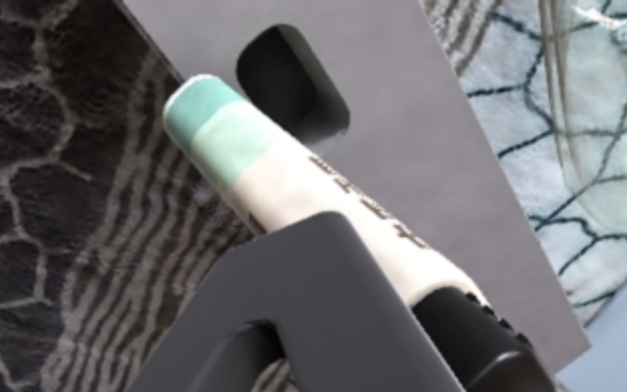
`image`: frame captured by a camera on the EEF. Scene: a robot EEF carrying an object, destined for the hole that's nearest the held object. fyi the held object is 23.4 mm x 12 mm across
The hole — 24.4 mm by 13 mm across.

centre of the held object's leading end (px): [222, 139]
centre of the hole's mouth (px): [295, 96]
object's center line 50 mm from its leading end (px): [368, 281]
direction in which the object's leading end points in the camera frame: [-0.37, -0.52, 0.77]
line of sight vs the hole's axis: 26°
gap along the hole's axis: 1.9 mm
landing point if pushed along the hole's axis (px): [218, 135]
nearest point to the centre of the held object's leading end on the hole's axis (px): [299, 99]

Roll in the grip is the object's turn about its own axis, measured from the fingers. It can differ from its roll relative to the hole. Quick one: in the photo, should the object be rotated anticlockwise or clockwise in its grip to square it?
It should be rotated clockwise in its grip.

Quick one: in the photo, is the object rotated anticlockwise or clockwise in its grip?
It's rotated anticlockwise in its grip.

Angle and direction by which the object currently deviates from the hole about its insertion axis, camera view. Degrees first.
3° counterclockwise

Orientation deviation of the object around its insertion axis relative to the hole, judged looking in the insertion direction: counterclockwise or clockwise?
counterclockwise

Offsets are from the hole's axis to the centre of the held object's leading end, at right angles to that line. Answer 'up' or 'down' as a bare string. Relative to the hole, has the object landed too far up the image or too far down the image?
down

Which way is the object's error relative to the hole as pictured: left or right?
Left

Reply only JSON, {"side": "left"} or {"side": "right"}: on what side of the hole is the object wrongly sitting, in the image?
{"side": "left"}

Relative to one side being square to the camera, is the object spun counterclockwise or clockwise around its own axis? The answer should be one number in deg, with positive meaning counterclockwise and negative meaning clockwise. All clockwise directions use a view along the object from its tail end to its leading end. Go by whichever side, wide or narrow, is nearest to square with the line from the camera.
-4

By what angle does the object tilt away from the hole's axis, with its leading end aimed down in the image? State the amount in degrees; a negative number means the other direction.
-1
